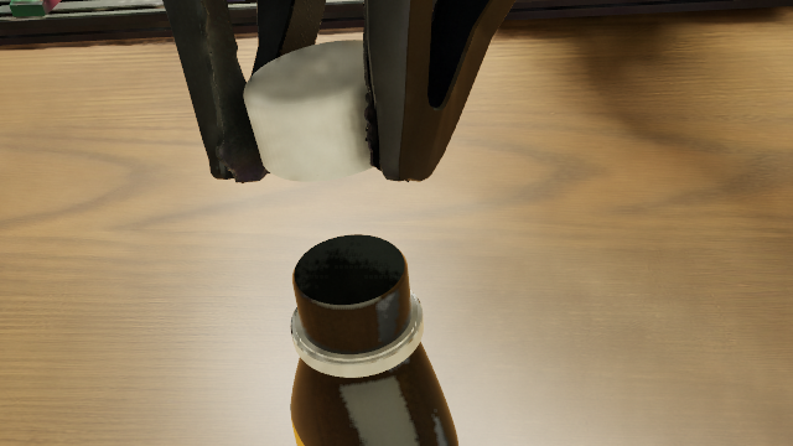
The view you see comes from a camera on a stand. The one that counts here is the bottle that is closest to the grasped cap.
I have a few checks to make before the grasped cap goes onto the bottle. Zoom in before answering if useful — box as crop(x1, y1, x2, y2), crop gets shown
crop(180, 0, 520, 340)
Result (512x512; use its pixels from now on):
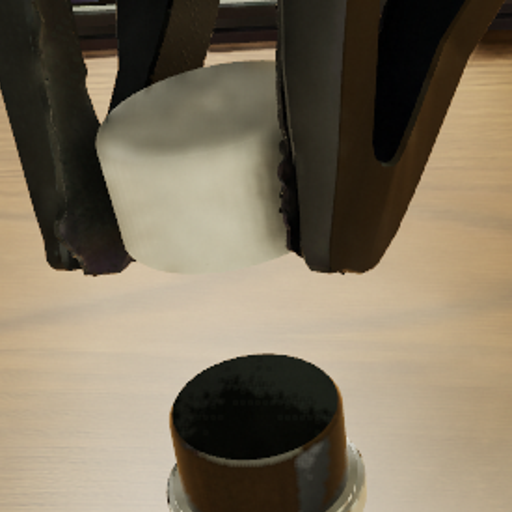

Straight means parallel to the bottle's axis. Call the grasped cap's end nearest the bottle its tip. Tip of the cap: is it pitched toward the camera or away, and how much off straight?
Toward, 4°

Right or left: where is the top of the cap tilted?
left

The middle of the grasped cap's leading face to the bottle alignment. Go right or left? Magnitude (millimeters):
1 mm left

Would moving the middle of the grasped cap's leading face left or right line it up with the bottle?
left

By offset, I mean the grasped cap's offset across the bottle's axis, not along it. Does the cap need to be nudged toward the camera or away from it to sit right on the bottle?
Toward it

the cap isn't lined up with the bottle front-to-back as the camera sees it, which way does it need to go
forward, toward the camera

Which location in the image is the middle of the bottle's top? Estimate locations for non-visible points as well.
(255, 404)

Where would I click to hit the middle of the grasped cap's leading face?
(237, 213)

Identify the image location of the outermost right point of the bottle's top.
(342, 391)

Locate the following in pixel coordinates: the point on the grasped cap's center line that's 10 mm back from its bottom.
(219, 144)

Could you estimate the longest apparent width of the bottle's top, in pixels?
177

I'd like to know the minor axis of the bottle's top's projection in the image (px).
110

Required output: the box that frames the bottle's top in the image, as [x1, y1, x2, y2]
[167, 351, 343, 463]

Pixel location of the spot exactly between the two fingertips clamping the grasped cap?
(214, 277)

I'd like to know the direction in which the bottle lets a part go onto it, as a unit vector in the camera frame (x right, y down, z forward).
[0.08, 0.80, 0.59]

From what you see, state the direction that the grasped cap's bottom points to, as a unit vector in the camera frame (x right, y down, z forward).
[0.19, 0.83, 0.53]

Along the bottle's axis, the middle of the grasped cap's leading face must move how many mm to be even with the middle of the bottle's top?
30 mm

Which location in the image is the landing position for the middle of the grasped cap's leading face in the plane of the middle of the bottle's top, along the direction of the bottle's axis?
(262, 395)

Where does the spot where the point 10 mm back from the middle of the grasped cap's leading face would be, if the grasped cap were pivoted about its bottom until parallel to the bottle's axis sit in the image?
(227, 145)
